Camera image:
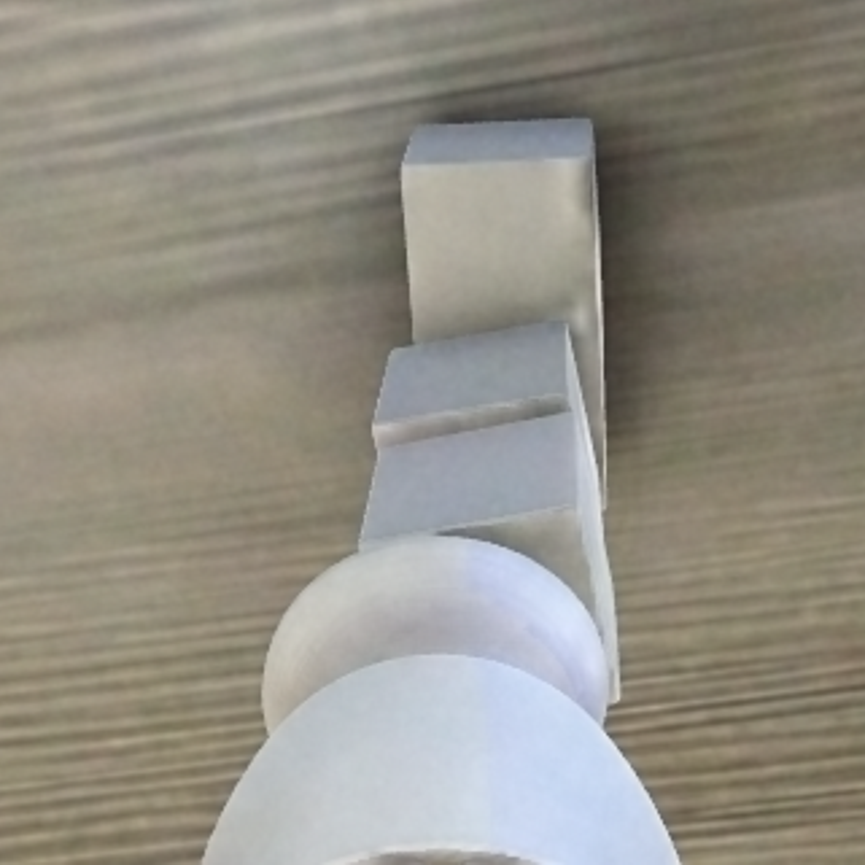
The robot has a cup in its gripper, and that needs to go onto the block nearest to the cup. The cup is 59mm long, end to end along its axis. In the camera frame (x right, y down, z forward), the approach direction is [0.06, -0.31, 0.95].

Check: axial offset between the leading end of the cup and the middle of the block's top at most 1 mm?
no
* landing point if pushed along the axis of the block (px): [442, 614]
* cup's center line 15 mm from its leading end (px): [437, 764]
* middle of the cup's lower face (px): [435, 685]
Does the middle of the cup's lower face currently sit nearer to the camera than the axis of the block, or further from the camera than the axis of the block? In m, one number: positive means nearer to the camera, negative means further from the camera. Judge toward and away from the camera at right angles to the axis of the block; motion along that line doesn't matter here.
+0.002
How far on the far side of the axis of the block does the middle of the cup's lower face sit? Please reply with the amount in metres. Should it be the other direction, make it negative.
-0.002
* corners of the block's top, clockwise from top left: [352, 549], [578, 508], [624, 708], [406, 743]
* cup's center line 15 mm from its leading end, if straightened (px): [428, 765]
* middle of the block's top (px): [490, 629]
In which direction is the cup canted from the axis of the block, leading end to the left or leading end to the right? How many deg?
4° left
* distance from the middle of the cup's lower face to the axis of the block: 0.007 m
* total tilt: 4°
